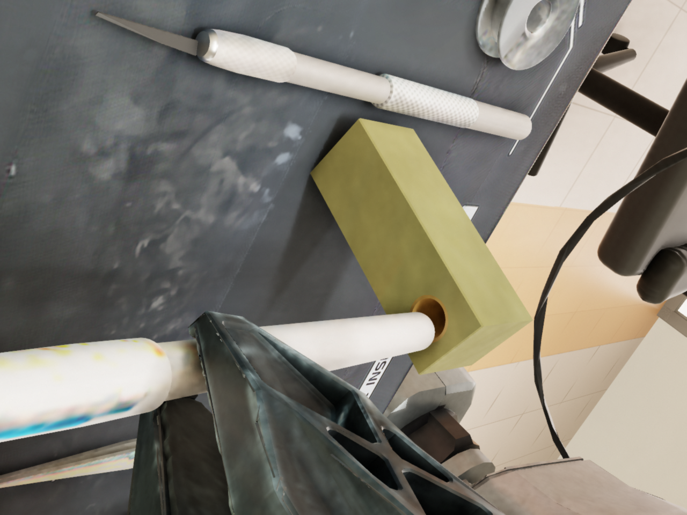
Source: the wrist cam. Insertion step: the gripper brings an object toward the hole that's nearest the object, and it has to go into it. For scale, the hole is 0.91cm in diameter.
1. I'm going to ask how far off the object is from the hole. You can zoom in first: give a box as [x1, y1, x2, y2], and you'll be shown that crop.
[280, 240, 460, 420]
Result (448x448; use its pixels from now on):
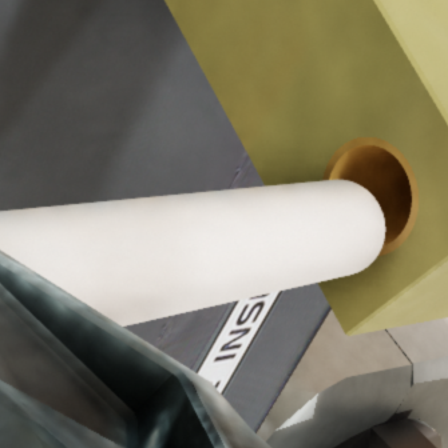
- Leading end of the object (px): [340, 227]
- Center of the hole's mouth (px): [368, 196]
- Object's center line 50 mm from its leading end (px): [67, 271]
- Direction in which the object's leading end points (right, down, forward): [0.43, 0.03, 0.90]
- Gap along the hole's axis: 2.2 mm
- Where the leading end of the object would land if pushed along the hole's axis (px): [355, 225]
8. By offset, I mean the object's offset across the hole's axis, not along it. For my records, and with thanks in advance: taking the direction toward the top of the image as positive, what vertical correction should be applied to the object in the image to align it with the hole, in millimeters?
+2.4 mm
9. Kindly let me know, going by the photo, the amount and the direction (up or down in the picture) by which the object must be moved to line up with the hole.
Up, 2.4 mm
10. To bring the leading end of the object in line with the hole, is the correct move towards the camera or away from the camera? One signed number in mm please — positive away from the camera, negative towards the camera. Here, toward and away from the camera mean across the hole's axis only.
-1.8
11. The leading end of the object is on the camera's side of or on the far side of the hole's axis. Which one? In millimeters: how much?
Far side, 1.8 mm
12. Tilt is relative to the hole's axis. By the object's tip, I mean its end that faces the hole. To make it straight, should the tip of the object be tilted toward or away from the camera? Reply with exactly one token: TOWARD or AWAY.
TOWARD
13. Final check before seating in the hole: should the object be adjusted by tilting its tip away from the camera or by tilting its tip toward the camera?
It should be adjusted by tilting its tip 16.7° toward the camera.
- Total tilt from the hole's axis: 16.7 deg
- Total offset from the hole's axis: 3.0 mm
